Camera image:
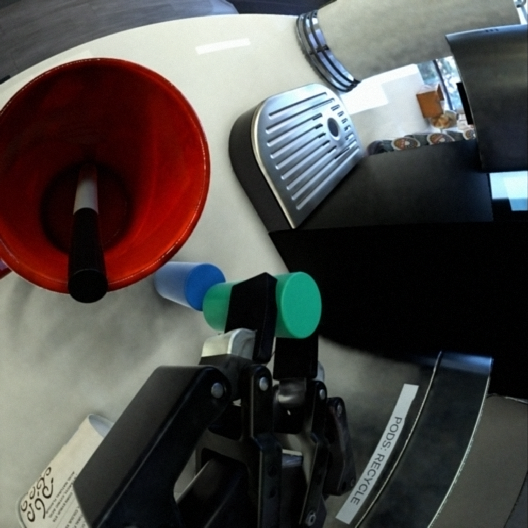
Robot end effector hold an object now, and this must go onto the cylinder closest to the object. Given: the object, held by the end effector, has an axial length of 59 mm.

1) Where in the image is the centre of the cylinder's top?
[206, 288]

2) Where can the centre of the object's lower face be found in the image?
[222, 307]

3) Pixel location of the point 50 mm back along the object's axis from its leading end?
[288, 306]

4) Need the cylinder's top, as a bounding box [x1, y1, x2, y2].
[184, 263, 227, 311]

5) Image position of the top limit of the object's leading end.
[226, 283]

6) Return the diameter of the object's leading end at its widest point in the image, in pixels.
49 px

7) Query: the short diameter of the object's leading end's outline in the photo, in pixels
40 px

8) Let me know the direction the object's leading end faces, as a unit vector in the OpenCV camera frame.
[-0.71, 0.13, 0.69]

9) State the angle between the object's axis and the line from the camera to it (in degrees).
36°

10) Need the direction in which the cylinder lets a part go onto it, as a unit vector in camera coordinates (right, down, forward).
[-0.66, -0.03, 0.75]

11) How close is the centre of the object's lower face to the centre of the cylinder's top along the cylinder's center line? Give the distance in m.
0.0095 m

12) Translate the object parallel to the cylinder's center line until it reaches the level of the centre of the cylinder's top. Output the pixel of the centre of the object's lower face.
[214, 305]

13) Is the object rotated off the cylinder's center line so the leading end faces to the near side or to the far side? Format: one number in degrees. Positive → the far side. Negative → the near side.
-1

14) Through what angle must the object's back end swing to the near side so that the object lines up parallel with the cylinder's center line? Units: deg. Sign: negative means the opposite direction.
+1

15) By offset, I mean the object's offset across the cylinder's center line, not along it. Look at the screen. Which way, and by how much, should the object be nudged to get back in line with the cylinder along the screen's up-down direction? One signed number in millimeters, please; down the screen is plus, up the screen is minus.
-8.9 mm

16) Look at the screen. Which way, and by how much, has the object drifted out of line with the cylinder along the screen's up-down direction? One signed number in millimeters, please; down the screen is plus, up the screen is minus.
+8.9 mm

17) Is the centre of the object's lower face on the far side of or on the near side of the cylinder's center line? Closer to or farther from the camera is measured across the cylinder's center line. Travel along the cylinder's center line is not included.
far side

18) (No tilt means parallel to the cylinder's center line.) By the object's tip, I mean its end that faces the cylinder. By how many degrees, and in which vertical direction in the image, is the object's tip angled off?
10° down

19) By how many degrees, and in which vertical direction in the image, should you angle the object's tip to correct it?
10° up
